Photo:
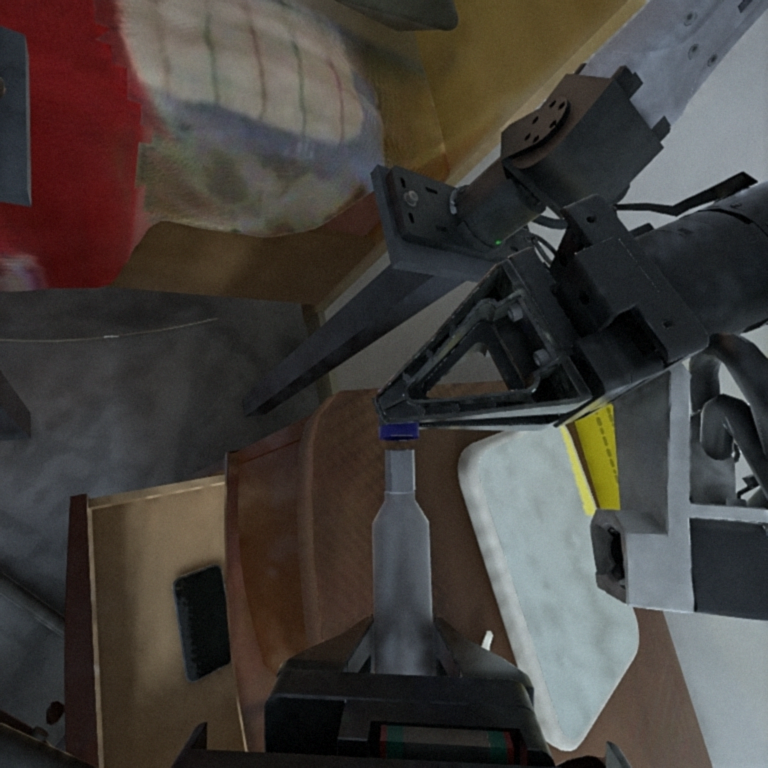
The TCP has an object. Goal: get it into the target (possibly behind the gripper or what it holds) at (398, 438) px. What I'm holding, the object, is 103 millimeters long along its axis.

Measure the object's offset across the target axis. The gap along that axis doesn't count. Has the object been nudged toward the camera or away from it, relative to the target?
Away from it

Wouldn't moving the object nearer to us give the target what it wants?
Yes

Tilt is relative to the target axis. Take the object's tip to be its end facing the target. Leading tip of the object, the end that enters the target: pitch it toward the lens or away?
Away

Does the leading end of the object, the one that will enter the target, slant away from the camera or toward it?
toward

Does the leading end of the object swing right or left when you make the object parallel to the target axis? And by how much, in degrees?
0°

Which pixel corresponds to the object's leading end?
(399, 449)

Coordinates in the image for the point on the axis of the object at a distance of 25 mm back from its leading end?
(401, 505)

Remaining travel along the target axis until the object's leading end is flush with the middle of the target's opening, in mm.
4.1 mm

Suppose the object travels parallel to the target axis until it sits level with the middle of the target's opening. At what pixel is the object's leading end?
(399, 441)
